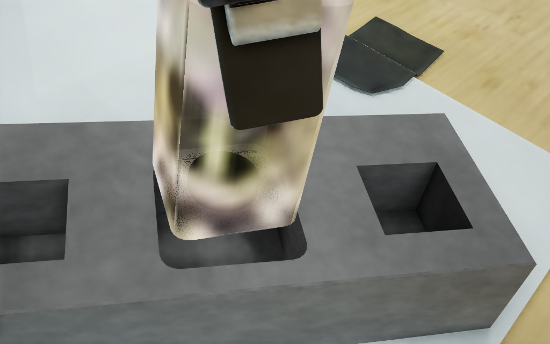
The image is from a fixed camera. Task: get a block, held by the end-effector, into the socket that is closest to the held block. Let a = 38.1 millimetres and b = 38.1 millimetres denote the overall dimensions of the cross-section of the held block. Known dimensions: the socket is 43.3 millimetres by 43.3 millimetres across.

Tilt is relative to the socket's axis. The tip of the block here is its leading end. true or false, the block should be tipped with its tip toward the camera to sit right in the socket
false
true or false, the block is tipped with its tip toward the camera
true
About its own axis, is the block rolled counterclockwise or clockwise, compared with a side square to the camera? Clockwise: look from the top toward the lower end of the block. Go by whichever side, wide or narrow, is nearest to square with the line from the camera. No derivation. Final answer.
Counterclockwise
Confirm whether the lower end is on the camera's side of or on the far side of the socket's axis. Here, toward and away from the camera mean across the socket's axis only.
Far side
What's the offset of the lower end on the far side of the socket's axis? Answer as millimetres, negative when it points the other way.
4.9
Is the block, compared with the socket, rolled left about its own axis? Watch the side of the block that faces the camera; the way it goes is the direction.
No
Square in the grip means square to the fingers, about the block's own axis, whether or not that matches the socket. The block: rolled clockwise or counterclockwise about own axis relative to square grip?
Counterclockwise
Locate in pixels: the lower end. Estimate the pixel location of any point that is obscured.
(222, 189)
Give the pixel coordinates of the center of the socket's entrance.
(227, 207)
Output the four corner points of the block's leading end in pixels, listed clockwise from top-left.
(149, 154), (261, 144), (300, 226), (174, 245)
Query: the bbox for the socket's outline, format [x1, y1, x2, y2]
[151, 155, 311, 270]
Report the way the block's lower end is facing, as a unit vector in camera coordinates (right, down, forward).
[-0.16, 0.73, 0.67]
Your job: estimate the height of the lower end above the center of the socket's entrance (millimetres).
2.5 mm
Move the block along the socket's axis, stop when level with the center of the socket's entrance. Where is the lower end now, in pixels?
(221, 194)
